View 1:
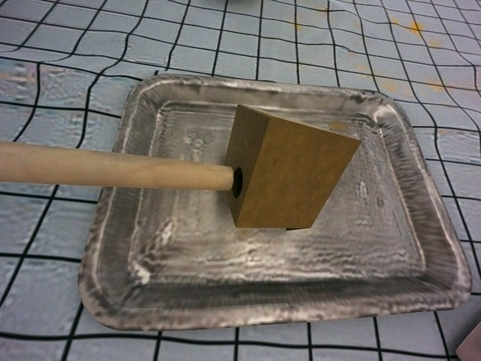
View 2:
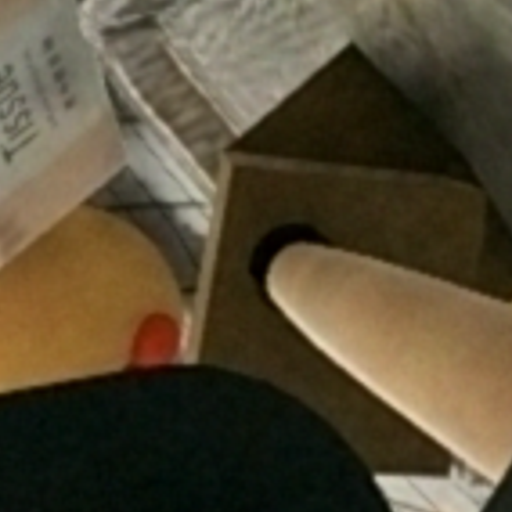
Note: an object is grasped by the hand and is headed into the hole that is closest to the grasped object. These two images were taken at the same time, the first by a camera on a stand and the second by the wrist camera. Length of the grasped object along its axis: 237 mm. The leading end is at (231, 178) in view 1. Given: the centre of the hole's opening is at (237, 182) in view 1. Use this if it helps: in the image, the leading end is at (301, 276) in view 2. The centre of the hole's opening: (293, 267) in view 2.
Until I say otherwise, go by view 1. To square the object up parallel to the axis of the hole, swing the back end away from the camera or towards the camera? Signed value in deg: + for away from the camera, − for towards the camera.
-4

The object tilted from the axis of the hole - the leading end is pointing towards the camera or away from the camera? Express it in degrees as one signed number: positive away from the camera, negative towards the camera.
-4

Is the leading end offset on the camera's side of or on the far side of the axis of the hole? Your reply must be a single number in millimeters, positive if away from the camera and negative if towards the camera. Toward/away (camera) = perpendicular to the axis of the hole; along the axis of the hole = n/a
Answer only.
0.5

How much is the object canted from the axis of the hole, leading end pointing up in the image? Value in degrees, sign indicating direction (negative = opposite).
1
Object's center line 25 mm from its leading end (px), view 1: (176, 174)
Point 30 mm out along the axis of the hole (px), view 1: (171, 175)
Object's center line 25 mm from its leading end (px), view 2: (325, 290)
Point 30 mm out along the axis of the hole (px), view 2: (310, 292)
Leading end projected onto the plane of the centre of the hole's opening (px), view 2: (299, 274)
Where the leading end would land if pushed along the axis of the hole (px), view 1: (237, 179)
